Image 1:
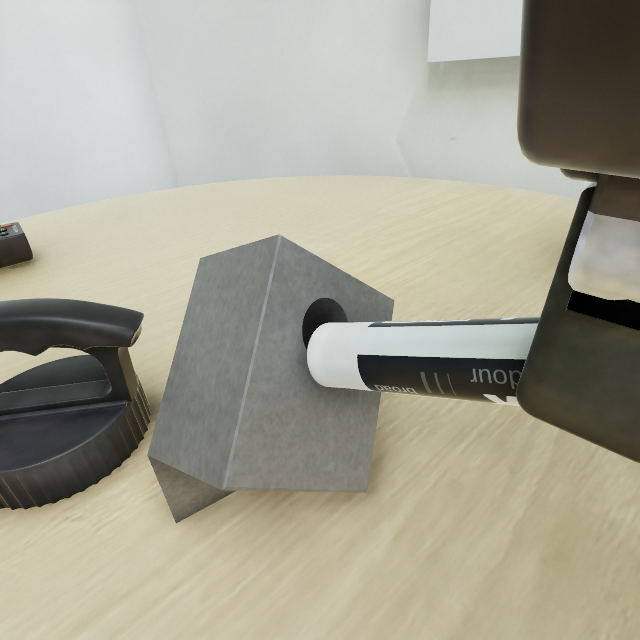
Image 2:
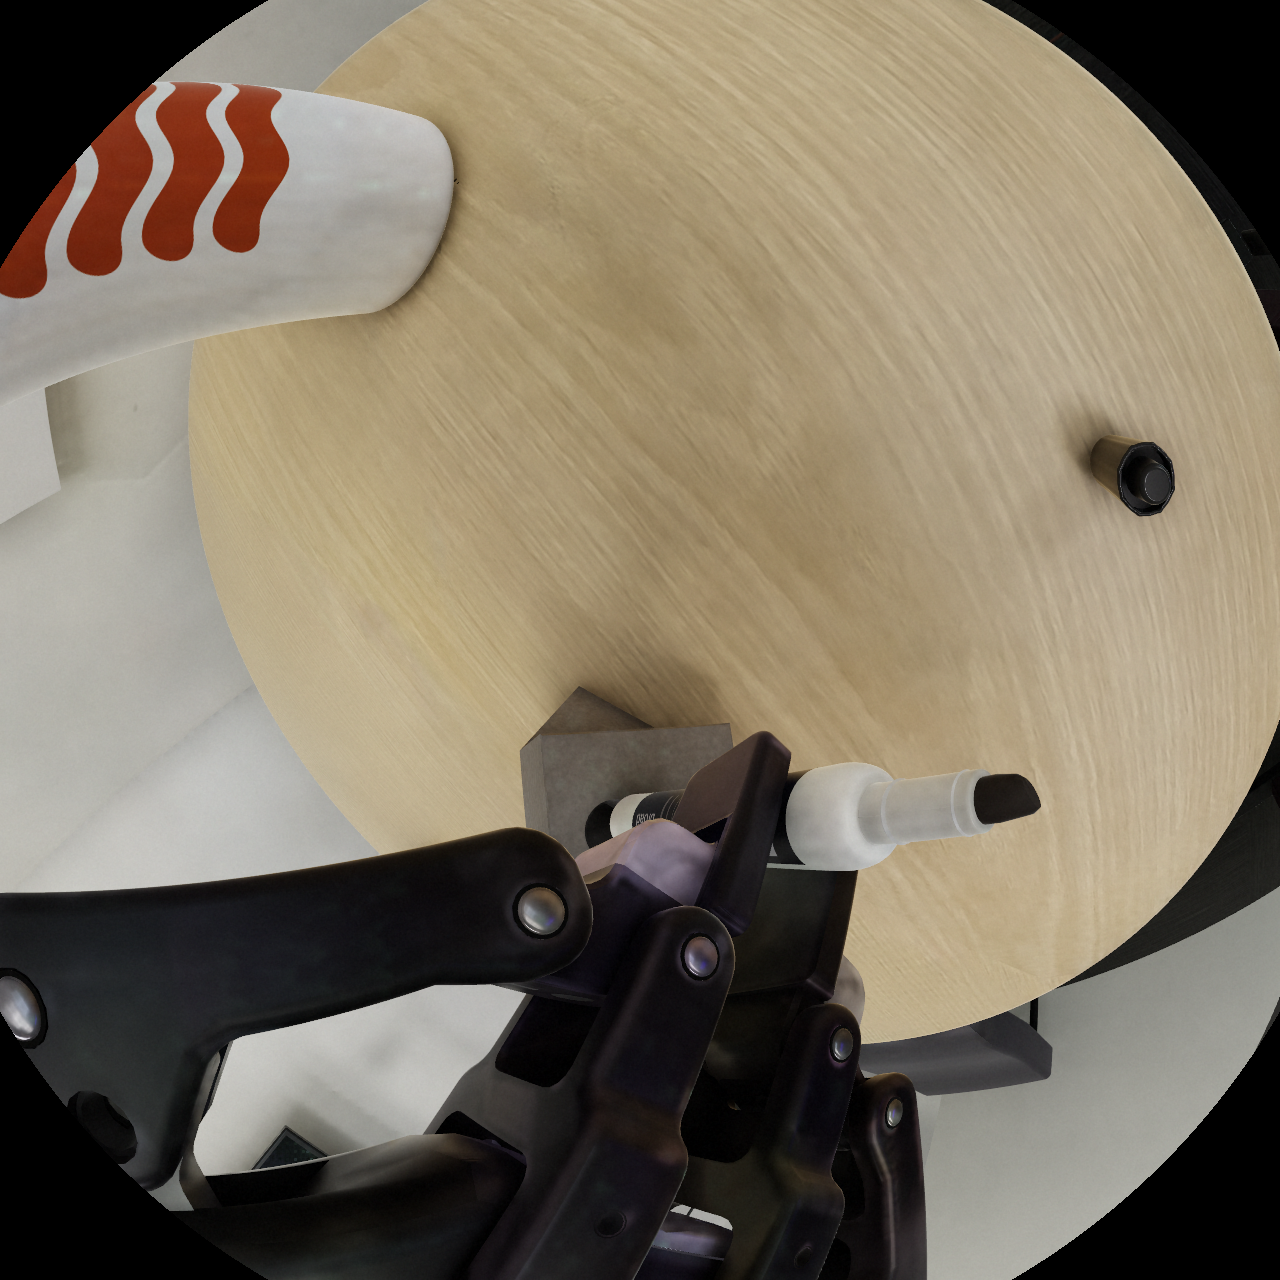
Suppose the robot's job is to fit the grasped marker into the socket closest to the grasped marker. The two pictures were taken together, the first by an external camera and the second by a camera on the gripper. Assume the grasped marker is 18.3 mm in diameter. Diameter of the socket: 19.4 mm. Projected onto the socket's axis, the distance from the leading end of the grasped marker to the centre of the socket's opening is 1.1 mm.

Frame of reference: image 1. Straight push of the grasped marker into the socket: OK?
Not yet. Shift the grasped marker 6.8 mm up in the image. Then slide it straight in.
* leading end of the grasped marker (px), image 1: [329, 354]
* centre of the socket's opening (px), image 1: [326, 331]
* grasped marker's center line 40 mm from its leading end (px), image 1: [462, 359]
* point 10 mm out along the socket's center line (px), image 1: [353, 330]
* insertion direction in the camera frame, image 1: [-0.70, 0.04, 0.71]
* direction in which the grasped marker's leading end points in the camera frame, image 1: [-0.70, 0.04, 0.71]
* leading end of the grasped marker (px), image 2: [638, 824]
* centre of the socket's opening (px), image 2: [616, 831]
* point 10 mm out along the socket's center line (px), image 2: [628, 832]
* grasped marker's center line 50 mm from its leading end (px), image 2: [726, 823]
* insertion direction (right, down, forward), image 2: [-0.36, 0.32, 0.87]
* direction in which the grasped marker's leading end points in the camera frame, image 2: [-0.37, 0.32, 0.87]
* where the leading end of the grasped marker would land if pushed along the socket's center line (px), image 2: [637, 824]
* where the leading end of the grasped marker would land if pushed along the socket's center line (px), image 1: [326, 354]
